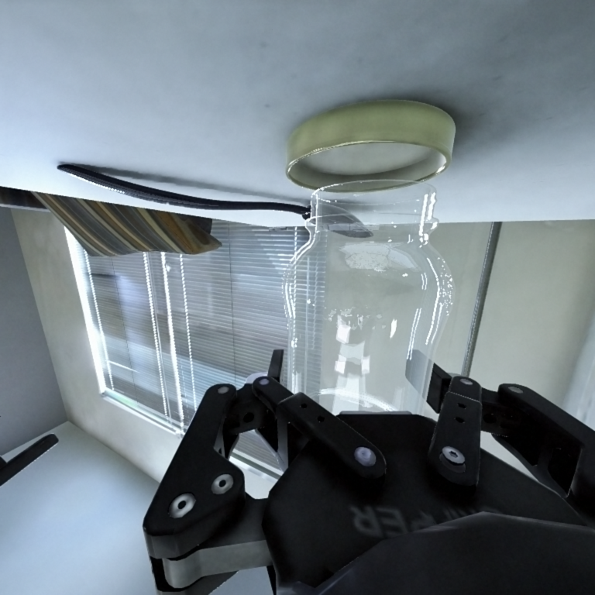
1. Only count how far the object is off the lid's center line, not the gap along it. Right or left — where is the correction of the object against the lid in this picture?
Left
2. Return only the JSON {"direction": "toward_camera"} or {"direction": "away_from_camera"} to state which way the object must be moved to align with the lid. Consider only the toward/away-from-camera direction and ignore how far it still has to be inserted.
{"direction": "toward_camera"}
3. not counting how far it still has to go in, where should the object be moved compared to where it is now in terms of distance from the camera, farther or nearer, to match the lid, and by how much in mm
nearer, 16.1 mm
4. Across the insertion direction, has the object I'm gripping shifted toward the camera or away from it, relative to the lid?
It has shifted away from the camera.
